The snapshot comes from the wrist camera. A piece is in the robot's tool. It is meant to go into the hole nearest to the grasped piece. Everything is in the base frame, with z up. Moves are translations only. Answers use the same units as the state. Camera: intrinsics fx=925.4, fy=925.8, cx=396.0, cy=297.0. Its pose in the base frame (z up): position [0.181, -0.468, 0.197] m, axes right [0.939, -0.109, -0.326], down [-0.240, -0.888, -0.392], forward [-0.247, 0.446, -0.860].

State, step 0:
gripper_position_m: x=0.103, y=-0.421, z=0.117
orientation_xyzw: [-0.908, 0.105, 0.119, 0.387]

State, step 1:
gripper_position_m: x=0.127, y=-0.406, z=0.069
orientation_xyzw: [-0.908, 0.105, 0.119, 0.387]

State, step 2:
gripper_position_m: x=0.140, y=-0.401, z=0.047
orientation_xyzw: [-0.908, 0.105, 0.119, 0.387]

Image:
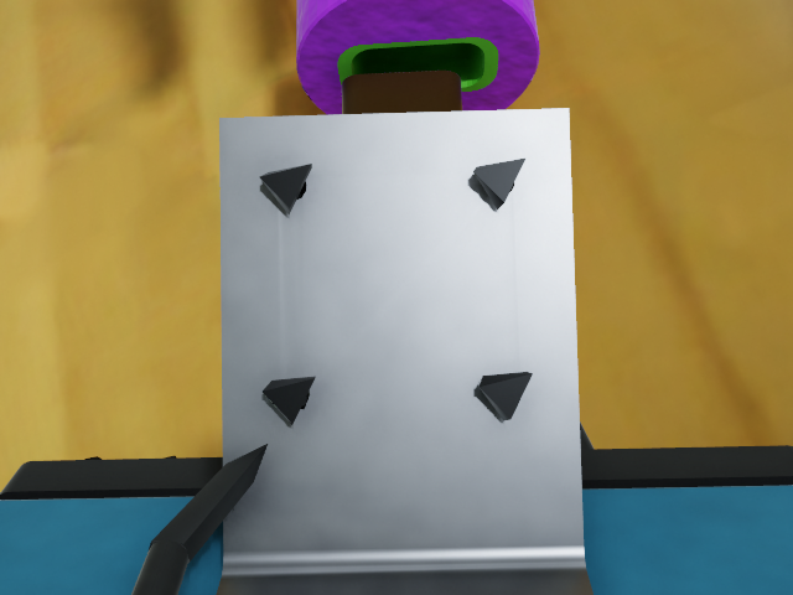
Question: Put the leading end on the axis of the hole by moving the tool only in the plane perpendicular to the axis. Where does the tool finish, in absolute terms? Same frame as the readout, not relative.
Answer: x=0.144, y=-0.401, z=0.047

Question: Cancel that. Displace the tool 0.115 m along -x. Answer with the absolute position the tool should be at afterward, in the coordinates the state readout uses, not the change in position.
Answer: x=0.025, y=-0.401, z=0.047
